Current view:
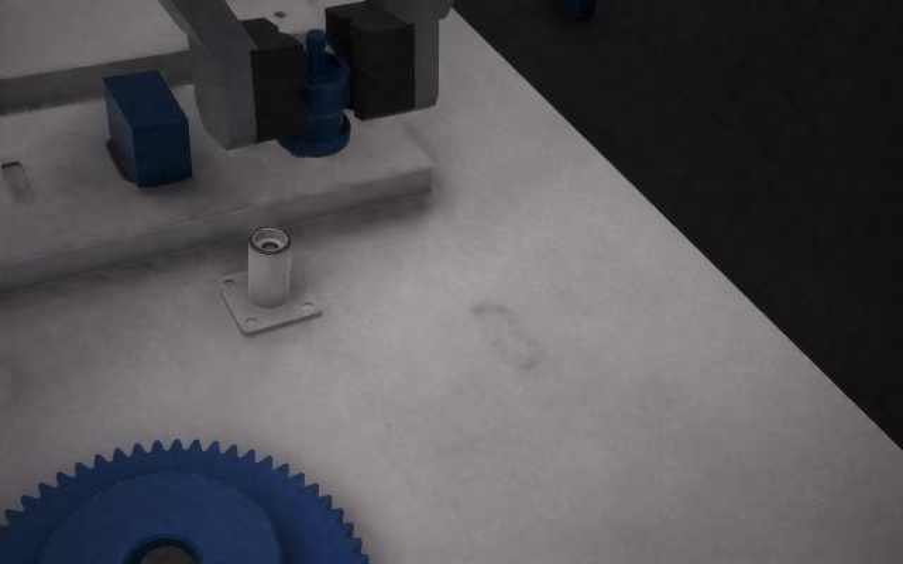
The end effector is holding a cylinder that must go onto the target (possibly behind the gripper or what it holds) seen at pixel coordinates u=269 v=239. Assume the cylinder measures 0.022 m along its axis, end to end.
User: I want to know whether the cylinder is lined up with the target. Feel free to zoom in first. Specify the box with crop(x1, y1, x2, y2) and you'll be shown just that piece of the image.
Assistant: crop(180, 0, 480, 300)
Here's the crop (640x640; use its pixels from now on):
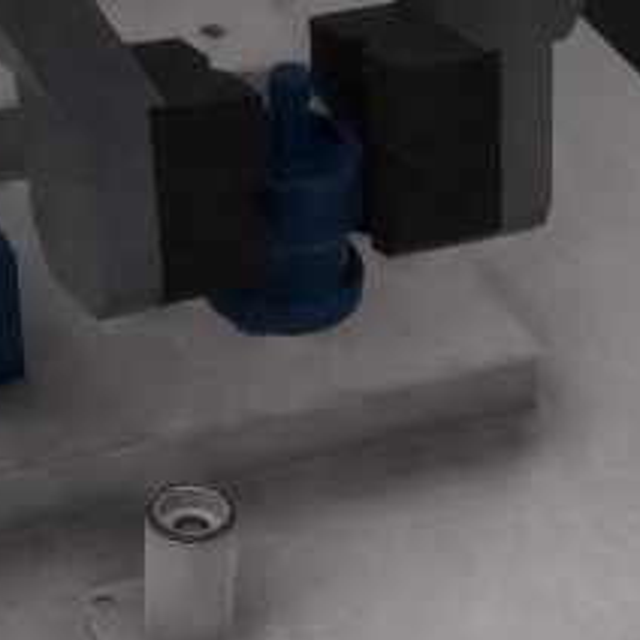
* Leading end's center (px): [282, 291]
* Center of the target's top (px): [191, 509]
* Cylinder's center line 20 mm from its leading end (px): [291, 94]
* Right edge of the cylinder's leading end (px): [363, 295]
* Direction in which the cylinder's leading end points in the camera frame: [-0.13, 0.73, 0.67]
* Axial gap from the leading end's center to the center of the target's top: 20.8 mm
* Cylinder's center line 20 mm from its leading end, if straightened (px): [291, 94]
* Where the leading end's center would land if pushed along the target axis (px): [273, 469]
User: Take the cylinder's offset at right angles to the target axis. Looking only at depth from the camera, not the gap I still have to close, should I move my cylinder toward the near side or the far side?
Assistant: Toward the near side.
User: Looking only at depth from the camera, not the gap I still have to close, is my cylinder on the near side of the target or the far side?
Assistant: It's on the far side.
